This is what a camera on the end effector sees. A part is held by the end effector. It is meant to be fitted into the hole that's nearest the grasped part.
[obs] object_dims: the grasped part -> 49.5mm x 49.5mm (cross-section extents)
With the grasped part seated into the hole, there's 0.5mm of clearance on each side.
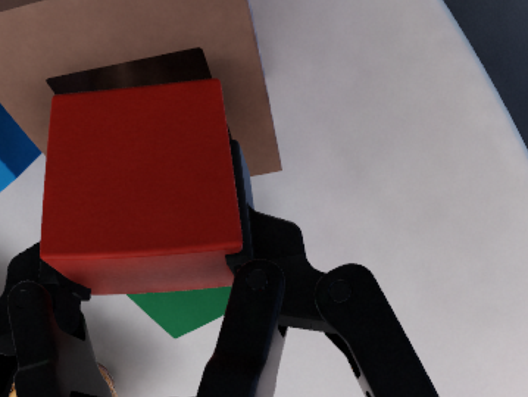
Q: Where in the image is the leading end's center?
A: (146, 127)

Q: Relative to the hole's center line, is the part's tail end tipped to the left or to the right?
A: Right

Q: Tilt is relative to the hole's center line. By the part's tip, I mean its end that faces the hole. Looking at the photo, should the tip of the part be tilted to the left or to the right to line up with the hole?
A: To the right.

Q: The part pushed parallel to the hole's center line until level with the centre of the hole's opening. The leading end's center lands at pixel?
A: (146, 113)

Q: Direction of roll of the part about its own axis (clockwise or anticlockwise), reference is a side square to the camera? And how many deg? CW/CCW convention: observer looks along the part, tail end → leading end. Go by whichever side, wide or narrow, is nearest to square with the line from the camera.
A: 8° anticlockwise

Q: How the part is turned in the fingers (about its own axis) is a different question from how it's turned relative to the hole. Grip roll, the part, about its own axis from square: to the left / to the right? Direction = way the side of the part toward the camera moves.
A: Right

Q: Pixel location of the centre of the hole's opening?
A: (145, 113)

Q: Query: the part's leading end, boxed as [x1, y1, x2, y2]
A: [50, 75, 223, 166]

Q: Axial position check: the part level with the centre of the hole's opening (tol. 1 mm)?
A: No

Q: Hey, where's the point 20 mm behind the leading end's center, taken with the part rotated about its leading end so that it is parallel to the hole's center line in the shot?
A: (145, 181)

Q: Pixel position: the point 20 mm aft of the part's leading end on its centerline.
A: (148, 183)

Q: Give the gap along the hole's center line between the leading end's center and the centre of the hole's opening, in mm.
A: 6.1

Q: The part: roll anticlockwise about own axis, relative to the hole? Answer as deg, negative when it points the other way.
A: -9

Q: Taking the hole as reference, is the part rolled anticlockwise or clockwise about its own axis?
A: Clockwise

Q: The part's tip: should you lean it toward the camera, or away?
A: away

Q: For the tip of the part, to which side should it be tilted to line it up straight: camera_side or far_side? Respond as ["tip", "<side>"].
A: ["tip", "far_side"]
